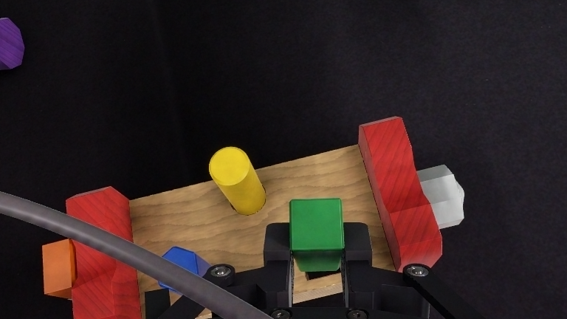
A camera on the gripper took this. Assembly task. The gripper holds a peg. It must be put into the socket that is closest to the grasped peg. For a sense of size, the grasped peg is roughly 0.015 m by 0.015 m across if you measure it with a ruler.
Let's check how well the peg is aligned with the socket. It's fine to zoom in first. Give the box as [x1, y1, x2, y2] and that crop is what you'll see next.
[260, 180, 380, 300]
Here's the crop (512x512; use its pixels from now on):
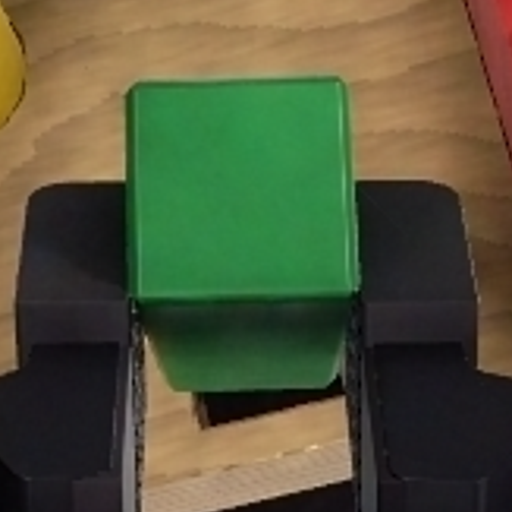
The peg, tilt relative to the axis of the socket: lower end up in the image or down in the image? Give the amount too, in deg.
up, 3°
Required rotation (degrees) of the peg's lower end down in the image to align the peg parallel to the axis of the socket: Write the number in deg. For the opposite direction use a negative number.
3
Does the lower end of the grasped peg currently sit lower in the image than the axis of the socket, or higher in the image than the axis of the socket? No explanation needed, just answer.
lower
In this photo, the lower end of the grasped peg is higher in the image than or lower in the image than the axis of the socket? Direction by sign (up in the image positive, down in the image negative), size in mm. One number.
-2.0
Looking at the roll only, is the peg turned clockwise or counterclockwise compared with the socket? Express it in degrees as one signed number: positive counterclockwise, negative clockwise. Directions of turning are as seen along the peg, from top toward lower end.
-12
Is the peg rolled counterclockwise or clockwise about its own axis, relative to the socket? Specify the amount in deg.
clockwise, 12°
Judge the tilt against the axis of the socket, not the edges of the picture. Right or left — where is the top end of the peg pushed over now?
It is pushed over to the right.
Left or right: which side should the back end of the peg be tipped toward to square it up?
Left
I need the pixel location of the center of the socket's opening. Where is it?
[257, 333]
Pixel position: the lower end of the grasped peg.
[247, 304]
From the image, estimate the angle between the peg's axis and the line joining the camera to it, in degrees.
8°
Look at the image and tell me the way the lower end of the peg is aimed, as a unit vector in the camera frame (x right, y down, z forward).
[0.07, 0.31, 0.95]
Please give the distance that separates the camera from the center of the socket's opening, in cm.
22.7 cm
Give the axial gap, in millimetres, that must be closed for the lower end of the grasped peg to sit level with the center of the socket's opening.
Hard to tell when looking along the axis: about 17 to 41 mm. A side view would help.
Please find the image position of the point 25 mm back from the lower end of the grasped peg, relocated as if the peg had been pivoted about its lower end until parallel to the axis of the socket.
[229, 241]
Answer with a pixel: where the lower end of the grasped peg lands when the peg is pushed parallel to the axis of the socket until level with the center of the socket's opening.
[261, 354]
